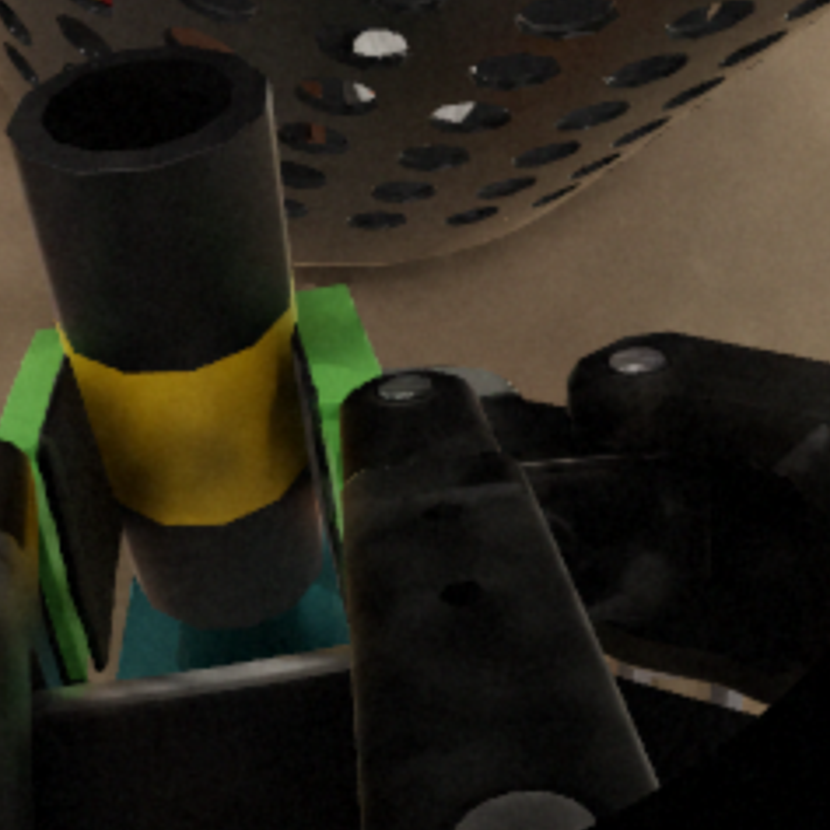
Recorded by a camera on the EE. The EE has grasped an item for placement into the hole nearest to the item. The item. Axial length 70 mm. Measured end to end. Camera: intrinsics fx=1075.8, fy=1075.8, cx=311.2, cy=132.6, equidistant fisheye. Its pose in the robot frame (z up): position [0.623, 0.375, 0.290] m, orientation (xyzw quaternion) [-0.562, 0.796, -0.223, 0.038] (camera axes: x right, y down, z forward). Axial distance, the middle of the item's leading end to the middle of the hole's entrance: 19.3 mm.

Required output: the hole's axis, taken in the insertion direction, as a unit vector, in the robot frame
[-0.64, 0.03, -0.77]
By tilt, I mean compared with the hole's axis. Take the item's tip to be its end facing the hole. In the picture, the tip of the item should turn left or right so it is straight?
left
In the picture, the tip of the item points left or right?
right
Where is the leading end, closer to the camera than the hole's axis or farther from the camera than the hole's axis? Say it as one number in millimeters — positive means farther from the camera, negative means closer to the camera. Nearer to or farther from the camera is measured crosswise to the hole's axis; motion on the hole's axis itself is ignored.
3.0
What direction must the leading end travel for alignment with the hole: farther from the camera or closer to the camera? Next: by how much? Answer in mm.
3.0 mm closer
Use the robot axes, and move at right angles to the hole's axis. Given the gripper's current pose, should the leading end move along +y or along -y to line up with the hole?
-y
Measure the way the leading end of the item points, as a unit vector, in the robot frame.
[-0.64, 0.00, -0.77]
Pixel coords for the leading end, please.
[228, 553]
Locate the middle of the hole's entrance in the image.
[266, 643]
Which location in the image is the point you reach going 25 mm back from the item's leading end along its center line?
[201, 427]
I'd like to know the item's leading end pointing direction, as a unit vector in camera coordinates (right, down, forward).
[0.08, 0.87, 0.49]
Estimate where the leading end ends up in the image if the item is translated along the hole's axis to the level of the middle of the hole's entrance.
[243, 631]
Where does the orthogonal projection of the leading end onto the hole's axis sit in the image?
[254, 565]
